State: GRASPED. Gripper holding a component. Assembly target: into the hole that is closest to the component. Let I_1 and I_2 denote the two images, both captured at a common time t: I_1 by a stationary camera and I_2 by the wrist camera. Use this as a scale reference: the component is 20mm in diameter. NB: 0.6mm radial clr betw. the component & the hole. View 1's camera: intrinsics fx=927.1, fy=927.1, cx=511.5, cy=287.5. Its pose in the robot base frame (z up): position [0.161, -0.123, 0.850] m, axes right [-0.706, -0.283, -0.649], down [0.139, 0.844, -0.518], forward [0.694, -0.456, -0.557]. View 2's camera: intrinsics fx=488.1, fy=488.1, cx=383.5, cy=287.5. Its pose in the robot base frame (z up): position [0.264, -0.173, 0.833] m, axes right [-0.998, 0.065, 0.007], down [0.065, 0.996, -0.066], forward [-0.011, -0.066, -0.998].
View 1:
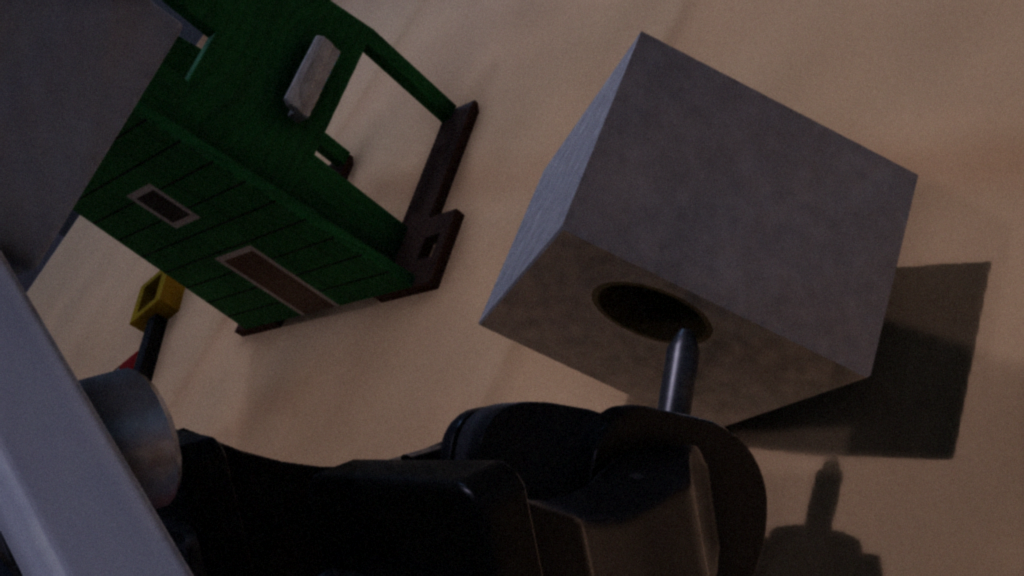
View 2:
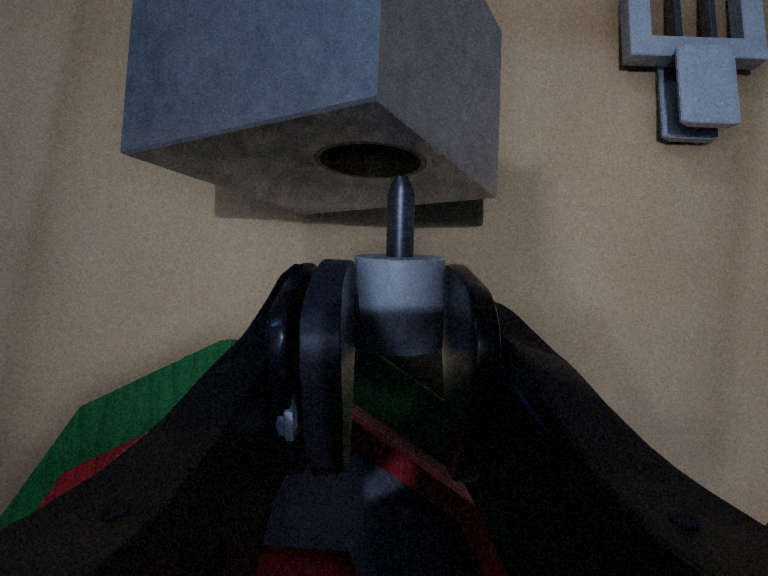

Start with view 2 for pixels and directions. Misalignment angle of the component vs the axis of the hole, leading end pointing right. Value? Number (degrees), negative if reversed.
-2

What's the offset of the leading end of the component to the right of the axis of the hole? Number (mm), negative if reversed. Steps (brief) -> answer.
Leading end at (401, 175), hole at (370, 162)
Gap along the axis ≈ 1.5 mm
Pushed straight in, it lands at (401, 168)
Its miss has a component of 31.5 px right
Scale that way ≈ 4.72 px/mm
Offset = 31.5 / 4.72 = 6.7 mm
So: 6.7

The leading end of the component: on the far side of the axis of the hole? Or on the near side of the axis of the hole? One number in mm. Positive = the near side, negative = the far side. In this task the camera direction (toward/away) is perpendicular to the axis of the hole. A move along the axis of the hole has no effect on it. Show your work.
View 2: leading end at (401, 175), hole at (370, 162)
View 1: leading end at (686, 329), hole at (651, 314)
Let g be the gap along the axis, d the offset away from view 2's camera, and s the offset to the right in view 2
s ≈ 6.7 mm
In view 2 it looks 2.4 mm out along the axis: 0.95 g + 0.31 d - 0.01 s = 2.4
In view 1 it looks 7.1 mm across the axis (right is positive): 0.69 d + 0.72 s = 7.1
Solving: g = 1.5 mm, d = 3.3 mm
So: -3.3

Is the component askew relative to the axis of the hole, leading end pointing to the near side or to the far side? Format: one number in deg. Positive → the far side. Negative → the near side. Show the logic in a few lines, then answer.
If it were straight, the component would be seen about 73° from end-on
It's seen about 85° from end-on
Its rear end leans 85 - 73 = 12° to the far side, so its leading end points to the near side
So: -12
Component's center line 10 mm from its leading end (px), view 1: (678, 382)
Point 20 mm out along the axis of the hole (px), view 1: (617, 410)
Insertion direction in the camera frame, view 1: [0.36, -0.85, 0.38]
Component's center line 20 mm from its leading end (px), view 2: (399, 268)
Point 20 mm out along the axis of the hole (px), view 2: (366, 257)
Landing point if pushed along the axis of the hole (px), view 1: (689, 322)

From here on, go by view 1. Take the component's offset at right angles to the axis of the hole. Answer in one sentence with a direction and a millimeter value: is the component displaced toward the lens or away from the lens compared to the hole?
It is displaced 2.1 mm toward the lens.
